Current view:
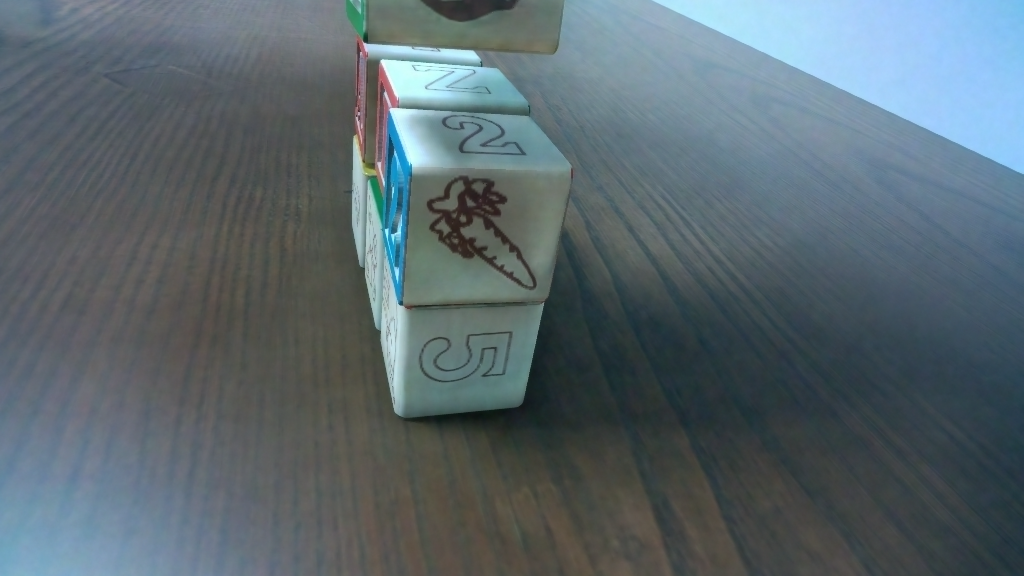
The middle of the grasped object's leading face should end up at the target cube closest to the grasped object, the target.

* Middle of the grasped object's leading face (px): [444, 36]
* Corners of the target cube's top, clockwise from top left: [387, 104], [529, 113], [576, 168], [407, 162]
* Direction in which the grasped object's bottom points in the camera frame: [-0.11, 0.87, 0.48]
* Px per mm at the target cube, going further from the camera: 1.8
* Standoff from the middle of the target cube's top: 0.0171 m
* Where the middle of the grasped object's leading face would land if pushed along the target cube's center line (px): [436, 132]
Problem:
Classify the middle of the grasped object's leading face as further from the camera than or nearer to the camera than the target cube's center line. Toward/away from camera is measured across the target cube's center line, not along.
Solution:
Nearer
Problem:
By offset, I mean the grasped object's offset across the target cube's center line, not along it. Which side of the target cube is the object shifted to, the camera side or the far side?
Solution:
The camera side, 1.8 mm.
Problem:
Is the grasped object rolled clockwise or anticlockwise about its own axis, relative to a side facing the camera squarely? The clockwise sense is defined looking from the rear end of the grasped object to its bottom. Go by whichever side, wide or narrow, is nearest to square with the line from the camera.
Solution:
Anticlockwise
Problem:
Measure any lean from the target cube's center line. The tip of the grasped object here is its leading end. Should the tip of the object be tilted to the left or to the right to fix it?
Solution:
The tip should be tilted to the left.
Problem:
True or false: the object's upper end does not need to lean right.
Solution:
false
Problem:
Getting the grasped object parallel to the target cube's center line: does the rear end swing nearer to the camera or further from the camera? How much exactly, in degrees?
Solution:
Nearer, 4 degrees
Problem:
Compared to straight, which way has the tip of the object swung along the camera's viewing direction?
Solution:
Toward the camera
